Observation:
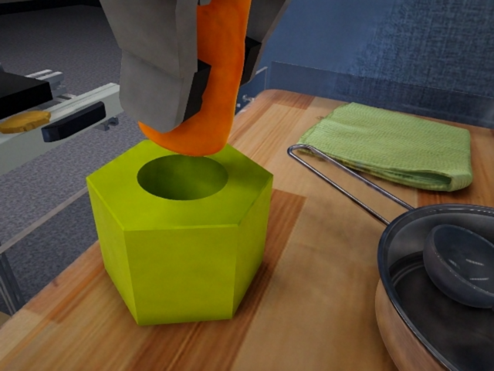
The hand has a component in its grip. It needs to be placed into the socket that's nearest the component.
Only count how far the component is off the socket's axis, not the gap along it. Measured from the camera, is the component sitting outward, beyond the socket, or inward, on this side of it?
Outward
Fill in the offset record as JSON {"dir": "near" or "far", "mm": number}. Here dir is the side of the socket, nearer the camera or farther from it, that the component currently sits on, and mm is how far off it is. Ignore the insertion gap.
{"dir": "far", "mm": 7.4}
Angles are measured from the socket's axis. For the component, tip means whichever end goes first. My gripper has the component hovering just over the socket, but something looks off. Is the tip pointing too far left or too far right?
Too far left.
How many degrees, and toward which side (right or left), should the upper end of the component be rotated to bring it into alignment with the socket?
13° to the left
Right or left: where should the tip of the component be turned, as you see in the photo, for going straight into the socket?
right
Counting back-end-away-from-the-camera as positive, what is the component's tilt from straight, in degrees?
-8 degrees
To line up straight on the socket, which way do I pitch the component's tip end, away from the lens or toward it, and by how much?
Toward the lens, 8°
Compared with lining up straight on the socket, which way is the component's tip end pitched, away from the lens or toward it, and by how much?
Away from the lens, 8°
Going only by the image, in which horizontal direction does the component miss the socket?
Rightward
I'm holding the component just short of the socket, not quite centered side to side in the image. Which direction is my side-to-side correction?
Leftward.
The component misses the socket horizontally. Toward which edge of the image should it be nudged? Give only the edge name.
left
